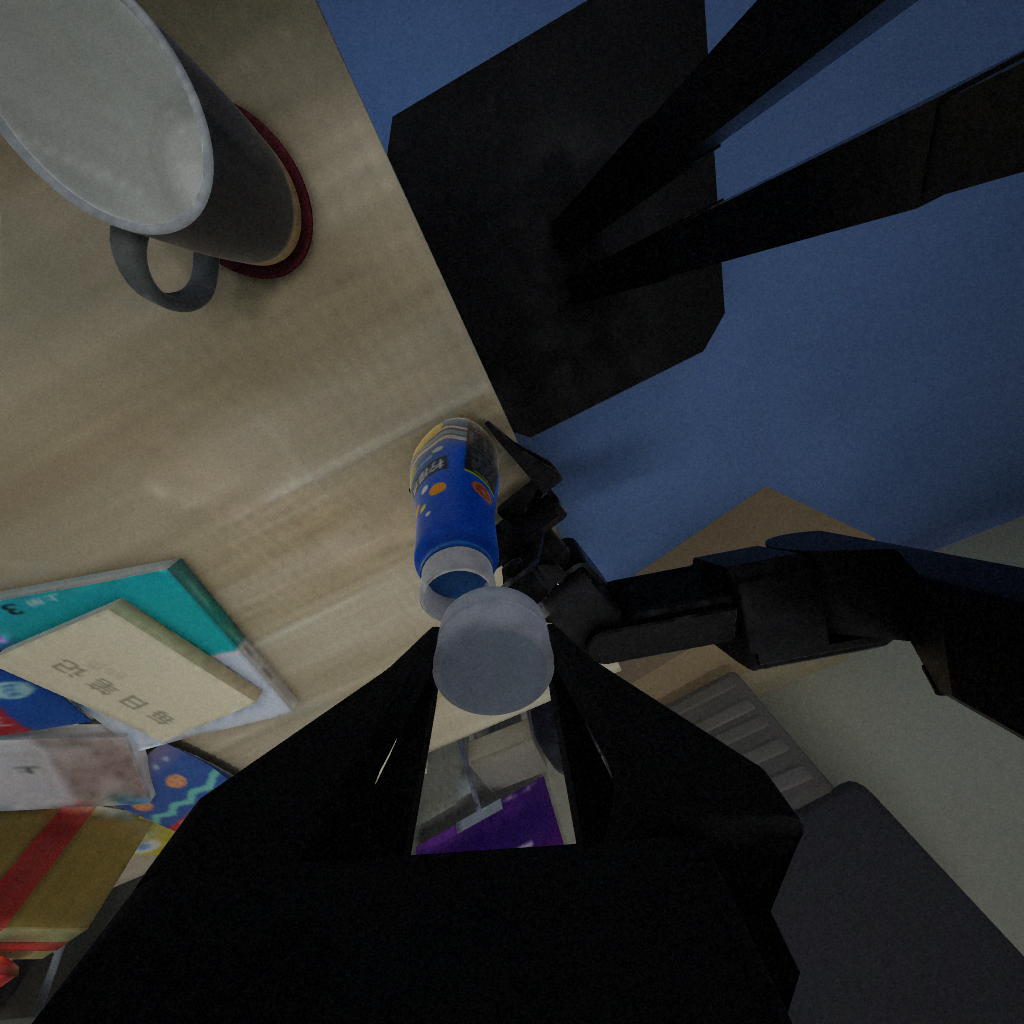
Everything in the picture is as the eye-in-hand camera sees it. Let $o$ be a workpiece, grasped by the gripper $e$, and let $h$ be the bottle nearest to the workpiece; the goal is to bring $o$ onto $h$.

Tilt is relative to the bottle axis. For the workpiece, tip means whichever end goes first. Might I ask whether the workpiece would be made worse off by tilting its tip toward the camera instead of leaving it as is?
No
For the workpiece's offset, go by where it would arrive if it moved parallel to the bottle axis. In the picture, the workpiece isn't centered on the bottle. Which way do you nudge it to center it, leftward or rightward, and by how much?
Leftward, 13 mm
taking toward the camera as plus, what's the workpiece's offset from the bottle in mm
+3 mm
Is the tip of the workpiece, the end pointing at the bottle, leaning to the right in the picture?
Yes
